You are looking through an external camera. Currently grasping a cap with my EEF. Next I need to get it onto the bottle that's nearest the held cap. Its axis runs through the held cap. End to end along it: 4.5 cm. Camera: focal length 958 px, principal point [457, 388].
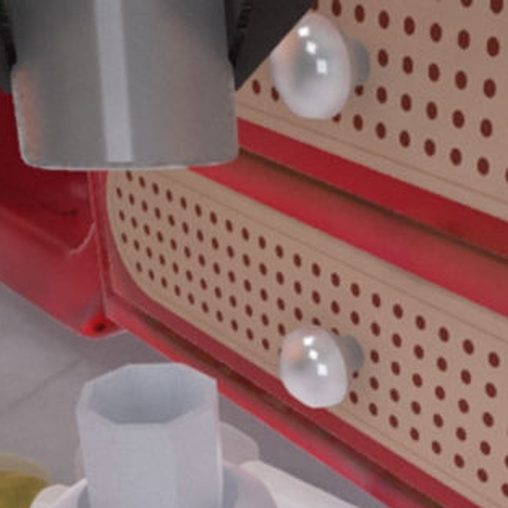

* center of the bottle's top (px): [148, 394]
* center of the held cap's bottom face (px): [134, 162]
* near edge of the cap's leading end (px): [136, 170]
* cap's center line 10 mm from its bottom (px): [125, 76]
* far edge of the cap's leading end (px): [133, 156]
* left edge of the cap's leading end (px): [23, 165]
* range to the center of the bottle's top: 14.6 cm
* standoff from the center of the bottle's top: 36.2 mm
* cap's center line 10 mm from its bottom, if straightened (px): [125, 78]
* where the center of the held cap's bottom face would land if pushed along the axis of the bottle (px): [160, 415]
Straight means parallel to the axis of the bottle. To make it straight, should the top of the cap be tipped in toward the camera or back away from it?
It should be tipped 13 degrees in toward the camera.
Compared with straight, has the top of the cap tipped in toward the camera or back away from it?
It has tipped 13 degrees back away from the camera.
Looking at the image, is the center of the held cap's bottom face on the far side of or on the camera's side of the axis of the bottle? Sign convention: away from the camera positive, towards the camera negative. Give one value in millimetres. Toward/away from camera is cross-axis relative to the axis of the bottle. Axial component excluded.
-6.3
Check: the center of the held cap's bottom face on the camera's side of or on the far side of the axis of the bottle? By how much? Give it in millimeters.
6.3 mm to the camera's side
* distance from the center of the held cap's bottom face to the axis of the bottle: 6.4 mm
